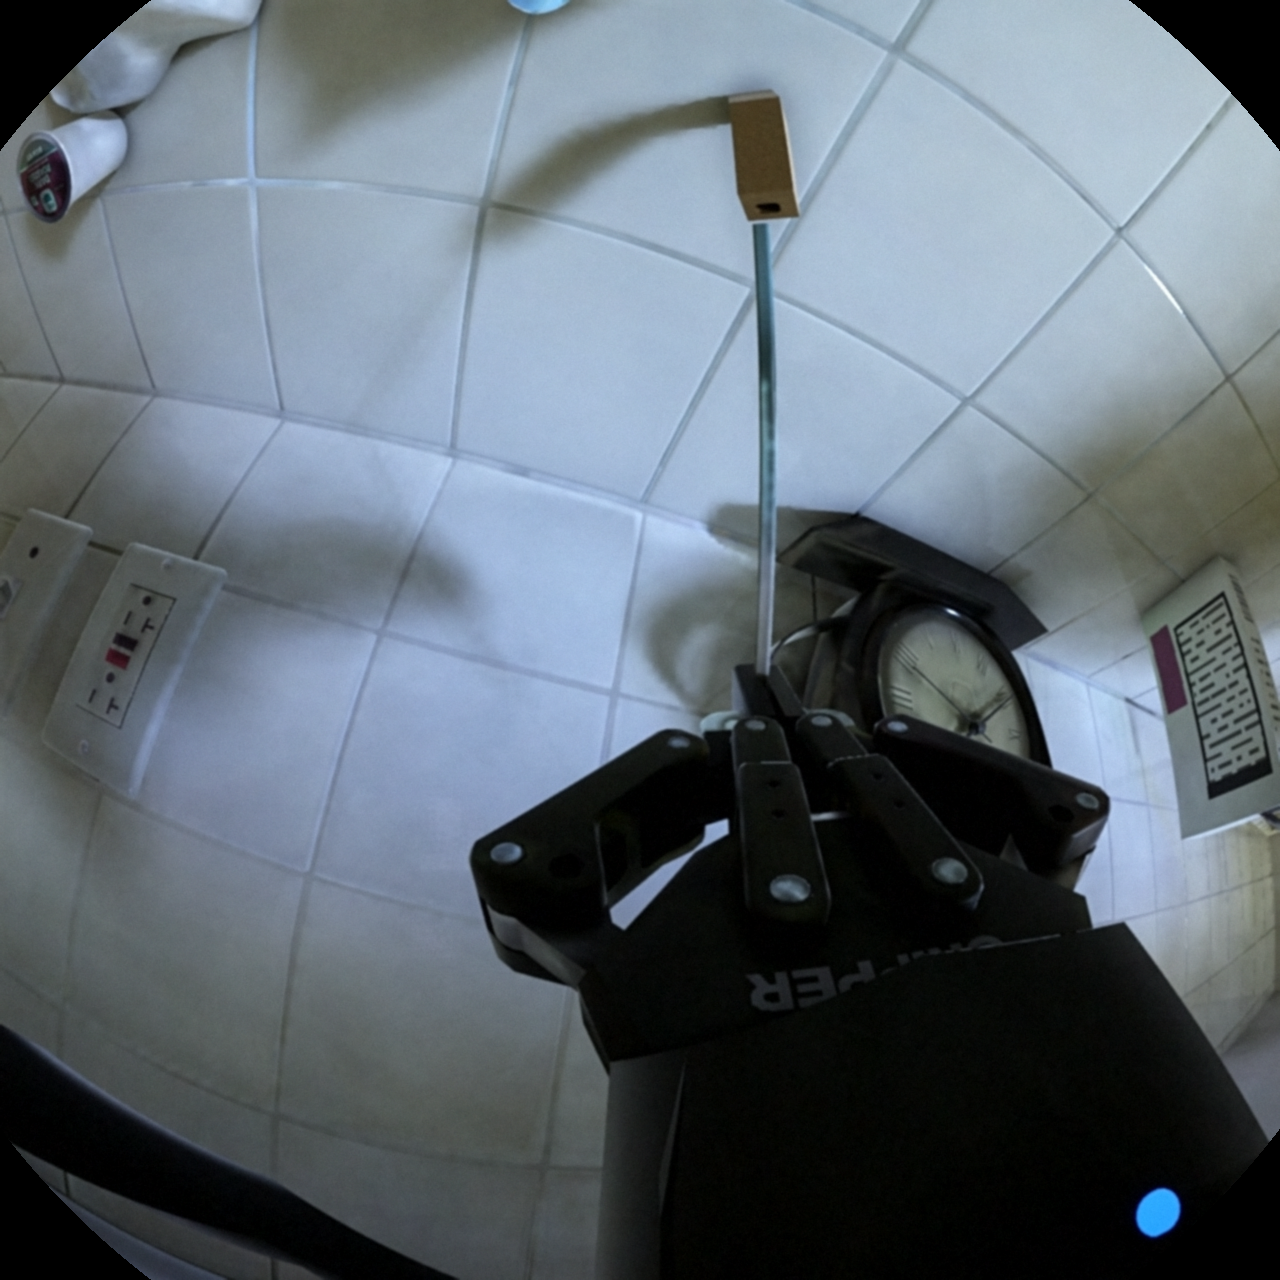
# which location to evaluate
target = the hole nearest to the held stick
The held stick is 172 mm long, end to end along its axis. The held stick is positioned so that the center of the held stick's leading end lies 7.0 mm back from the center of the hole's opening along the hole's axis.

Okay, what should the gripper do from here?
Tilt the held stick's rear end 12° toward the camera, pivoting on its leading end. Move the held stick 2.2 mm right and 1.8 mm away from the camera. Then slide it straight in.
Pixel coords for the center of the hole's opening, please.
(767, 208)
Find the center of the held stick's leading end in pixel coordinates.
(760, 225)
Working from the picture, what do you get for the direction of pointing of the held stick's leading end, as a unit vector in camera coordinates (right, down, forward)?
[-0.03, -0.93, -0.35]
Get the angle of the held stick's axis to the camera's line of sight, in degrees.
68°
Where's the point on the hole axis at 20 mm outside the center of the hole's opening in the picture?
(772, 268)
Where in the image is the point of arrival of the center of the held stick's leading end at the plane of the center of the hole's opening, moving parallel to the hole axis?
(759, 204)
